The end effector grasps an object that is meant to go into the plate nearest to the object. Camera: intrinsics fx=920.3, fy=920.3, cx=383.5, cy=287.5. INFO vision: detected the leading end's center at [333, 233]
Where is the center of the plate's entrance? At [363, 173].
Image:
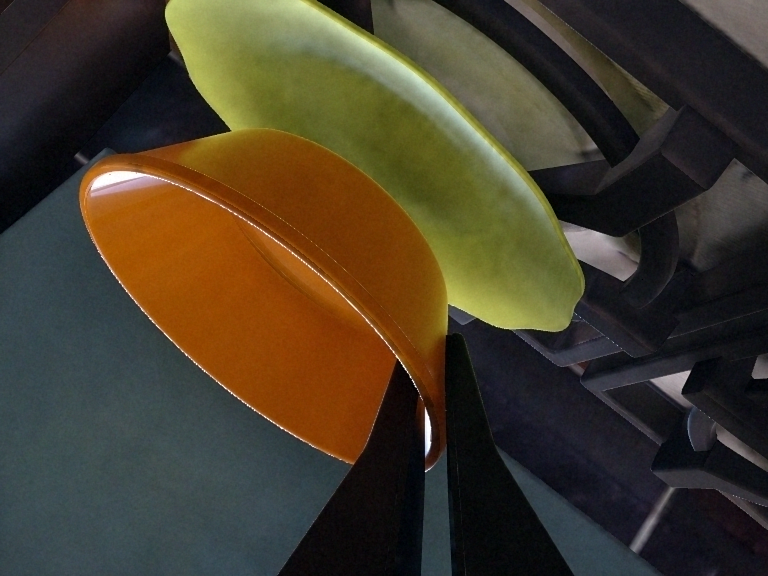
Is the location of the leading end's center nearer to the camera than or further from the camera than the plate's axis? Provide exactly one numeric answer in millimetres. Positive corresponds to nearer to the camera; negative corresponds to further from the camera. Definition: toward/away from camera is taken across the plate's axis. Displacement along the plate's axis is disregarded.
2.9
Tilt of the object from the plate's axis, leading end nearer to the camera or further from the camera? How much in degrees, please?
Further, 10.5°
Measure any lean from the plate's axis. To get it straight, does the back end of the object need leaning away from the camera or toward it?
Away from the camera
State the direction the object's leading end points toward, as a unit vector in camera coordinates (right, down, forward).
[0.54, -0.72, 0.45]
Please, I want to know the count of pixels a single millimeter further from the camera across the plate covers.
1.8
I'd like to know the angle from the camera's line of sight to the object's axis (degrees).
62.8°
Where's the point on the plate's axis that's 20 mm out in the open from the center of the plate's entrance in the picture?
[303, 247]
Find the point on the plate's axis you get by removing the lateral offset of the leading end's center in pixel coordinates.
[319, 227]
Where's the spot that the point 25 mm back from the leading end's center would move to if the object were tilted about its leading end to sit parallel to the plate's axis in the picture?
[253, 333]
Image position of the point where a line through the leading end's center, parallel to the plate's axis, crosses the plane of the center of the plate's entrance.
[377, 178]
